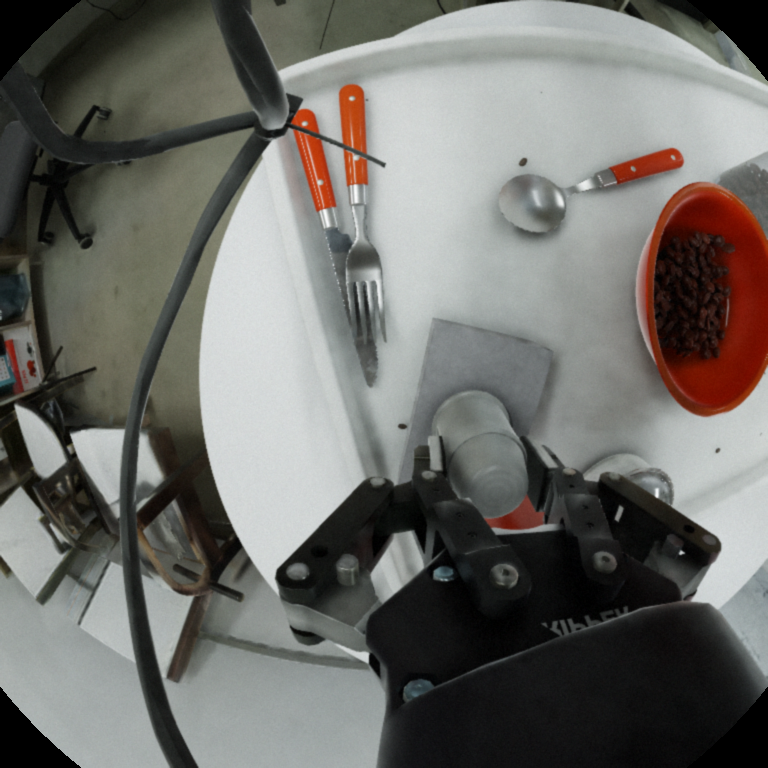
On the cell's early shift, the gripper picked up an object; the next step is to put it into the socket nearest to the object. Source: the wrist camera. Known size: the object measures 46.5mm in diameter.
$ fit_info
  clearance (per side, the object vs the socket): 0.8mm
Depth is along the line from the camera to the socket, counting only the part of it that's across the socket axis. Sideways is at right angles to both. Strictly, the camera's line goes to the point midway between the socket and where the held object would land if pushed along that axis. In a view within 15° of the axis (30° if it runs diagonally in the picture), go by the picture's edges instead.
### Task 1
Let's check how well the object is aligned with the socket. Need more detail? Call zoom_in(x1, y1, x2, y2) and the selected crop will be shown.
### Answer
zoom_in(360, 340, 570, 550)
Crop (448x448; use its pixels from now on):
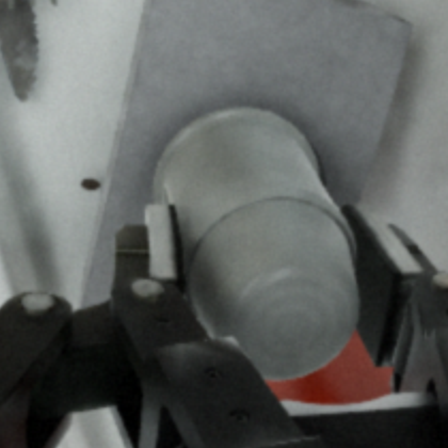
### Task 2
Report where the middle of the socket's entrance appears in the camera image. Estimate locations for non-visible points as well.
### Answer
(243, 194)
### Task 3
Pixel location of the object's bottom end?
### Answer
(236, 186)
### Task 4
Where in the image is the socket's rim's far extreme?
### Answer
(265, 264)
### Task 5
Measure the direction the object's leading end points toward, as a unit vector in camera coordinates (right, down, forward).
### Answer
[0.09, -0.25, 0.96]
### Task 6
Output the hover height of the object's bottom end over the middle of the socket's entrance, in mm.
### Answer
3.2 mm
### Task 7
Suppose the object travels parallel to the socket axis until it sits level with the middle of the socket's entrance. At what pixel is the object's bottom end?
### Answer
(235, 182)
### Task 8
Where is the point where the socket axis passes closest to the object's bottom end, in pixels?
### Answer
(245, 199)
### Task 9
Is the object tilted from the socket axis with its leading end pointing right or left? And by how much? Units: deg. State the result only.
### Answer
Left, 2°
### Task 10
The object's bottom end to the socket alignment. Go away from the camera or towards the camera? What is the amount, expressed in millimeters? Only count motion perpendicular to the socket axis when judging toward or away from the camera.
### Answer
Away, 4.4 mm
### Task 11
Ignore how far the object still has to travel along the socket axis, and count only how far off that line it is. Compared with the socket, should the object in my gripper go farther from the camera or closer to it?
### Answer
It should go farther from the camera.
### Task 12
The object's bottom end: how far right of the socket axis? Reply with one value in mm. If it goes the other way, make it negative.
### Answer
-1.2
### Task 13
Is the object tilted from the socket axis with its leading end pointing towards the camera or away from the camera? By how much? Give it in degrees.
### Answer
0°
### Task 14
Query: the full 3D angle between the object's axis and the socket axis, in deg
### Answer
2°
